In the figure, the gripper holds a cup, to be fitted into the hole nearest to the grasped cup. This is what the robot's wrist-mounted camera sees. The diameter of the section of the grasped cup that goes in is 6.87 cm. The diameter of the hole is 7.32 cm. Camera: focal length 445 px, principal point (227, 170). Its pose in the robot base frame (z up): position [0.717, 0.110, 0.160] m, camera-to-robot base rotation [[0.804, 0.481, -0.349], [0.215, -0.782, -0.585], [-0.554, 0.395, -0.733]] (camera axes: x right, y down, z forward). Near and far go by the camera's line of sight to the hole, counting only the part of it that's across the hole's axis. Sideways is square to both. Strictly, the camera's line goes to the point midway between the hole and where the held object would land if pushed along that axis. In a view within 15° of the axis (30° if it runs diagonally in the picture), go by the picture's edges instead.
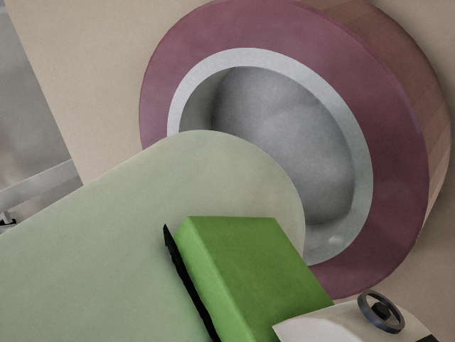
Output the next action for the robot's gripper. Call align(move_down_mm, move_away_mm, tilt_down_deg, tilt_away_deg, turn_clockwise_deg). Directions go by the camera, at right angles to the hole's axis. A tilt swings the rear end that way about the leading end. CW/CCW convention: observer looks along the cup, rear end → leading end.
align(-4.4, -14.5, -10, 15, 0)
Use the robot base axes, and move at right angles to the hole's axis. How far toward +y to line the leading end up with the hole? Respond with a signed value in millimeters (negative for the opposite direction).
14.9
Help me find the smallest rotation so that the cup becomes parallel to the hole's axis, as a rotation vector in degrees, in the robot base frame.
[9, -15, 0]
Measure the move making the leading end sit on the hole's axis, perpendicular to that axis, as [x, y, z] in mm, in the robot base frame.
[2.6, 14.9, 0.0]
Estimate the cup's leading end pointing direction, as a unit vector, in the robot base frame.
[-0.27, -0.15, -0.95]
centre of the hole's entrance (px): (256, 166)
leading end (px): (213, 216)
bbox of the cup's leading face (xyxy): [130, 129, 304, 291]
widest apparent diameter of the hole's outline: 203 px
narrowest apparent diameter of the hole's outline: 157 px
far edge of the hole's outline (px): (204, 208)
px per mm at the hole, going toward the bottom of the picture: 2.7
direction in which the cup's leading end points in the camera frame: [0.28, -0.39, 0.88]
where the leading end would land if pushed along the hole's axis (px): (241, 193)
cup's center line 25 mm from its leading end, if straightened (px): (167, 253)
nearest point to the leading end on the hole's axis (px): (228, 188)
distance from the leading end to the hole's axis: 15.2 mm
